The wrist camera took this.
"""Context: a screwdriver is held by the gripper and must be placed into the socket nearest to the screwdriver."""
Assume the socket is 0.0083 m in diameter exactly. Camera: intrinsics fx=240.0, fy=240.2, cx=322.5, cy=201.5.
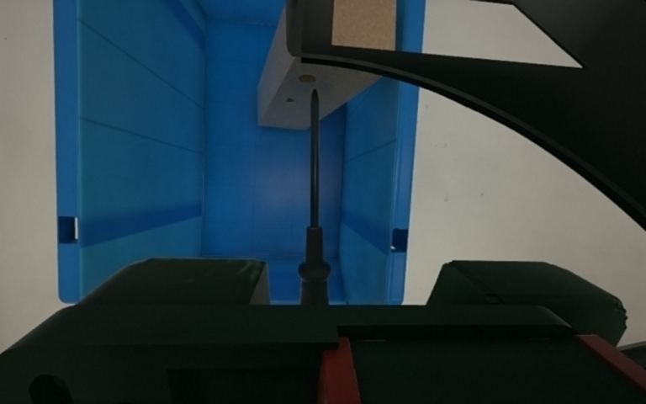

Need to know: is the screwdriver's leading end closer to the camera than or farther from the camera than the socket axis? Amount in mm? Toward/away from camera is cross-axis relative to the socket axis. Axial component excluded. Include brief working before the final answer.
Leading end at [314, 89], socket at [307, 78]
Gap along the axis ≈ 3.9 mm
Pushed straight in, it lands at [314, 80]
Its miss has a component of 1.4 px farther from the camera
Scale that way ≈ 0.96 px/mm
Offset = 1.4 / 0.96 = 1.5 mm
Answer: 1.5 mm farther
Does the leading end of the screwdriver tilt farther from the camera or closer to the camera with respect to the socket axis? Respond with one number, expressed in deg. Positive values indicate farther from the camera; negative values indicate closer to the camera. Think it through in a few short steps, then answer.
If it were straight, the screwdriver would be seen about 69° from end-on
It's seen about 69° from end-on
Its back end leans 69 - 69 = 0°
Answer: 0
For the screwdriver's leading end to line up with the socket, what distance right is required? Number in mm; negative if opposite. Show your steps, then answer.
Leading end at [314, 89], socket at [307, 78]
Gap along the axis ≈ 3.9 mm
Pushed straight in, it lands at [314, 80]
Its miss has a component of 7.6 px right
Scale that way ≈ 2.19 px/mm
Offset = 7.6 / 2.19 = 3.5 mm
Answer: -3.5
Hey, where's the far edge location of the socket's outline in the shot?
[307, 82]
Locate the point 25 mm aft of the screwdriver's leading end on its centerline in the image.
[314, 144]
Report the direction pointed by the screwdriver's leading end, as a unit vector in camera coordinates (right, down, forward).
[0.00, -1.00, -0.08]
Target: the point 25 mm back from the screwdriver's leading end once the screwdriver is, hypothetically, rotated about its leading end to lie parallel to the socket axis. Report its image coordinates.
[314, 144]
